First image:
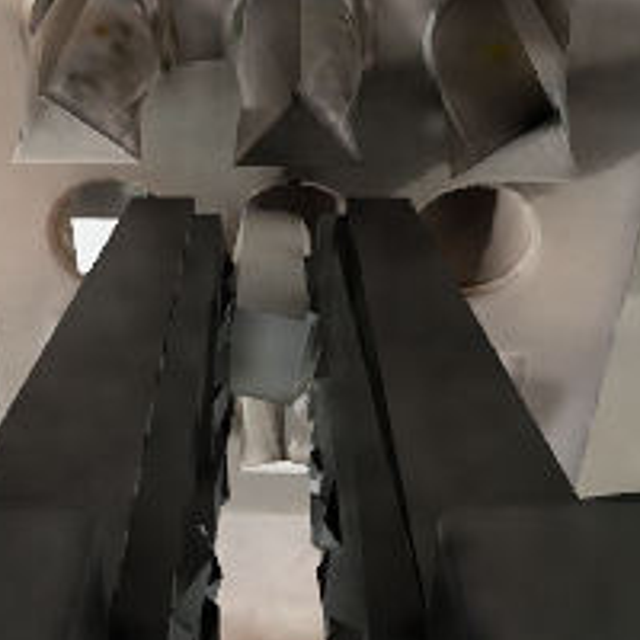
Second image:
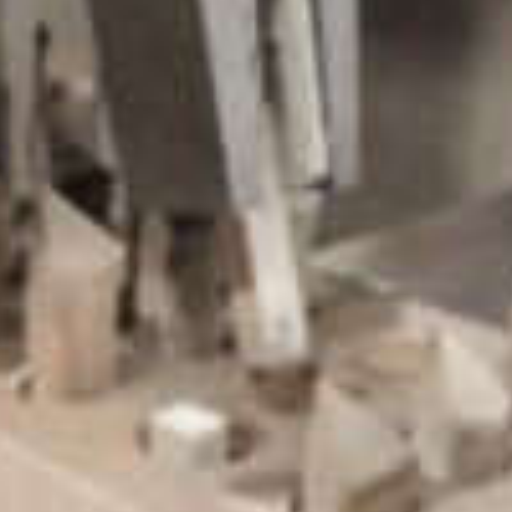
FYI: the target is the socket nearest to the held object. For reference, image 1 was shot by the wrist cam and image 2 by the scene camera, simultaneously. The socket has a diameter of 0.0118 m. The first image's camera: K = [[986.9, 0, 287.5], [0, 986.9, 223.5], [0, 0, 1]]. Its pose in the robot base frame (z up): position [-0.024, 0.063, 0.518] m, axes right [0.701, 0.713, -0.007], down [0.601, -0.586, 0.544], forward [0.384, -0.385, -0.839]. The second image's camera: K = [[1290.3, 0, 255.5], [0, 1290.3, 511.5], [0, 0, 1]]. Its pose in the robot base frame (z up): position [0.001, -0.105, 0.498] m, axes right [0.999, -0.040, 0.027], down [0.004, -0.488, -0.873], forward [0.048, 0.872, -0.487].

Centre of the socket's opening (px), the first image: (293, 240)
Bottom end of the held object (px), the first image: (270, 240)
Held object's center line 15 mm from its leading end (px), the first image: (270, 297)
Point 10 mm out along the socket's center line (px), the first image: (293, 304)
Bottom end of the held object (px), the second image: (279, 360)
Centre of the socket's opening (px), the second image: (306, 391)
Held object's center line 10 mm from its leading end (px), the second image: (262, 269)
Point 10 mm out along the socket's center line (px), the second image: (310, 305)
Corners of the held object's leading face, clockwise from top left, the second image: (241, 366), (286, 353), (316, 355), (271, 368)
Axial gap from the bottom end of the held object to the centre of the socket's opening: 4 mm
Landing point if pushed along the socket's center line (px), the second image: (277, 390)
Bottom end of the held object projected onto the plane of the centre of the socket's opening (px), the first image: (271, 219)
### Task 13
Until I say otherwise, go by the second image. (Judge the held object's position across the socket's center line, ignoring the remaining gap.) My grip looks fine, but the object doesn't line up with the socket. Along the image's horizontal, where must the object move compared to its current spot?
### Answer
To the right of it.
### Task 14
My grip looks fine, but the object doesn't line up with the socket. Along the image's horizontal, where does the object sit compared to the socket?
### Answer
To the left of it.
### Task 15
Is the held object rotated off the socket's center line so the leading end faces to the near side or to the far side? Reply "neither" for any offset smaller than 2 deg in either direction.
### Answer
Near side
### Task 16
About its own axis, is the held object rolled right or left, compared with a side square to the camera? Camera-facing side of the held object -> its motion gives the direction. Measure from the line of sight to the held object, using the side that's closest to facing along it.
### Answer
Right
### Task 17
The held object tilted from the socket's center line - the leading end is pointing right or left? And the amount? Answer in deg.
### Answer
12 deg right
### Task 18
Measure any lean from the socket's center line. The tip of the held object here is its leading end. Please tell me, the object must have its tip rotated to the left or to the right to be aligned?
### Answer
To the left.
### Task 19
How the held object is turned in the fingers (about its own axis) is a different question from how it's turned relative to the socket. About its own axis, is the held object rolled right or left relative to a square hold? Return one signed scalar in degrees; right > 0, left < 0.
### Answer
-13
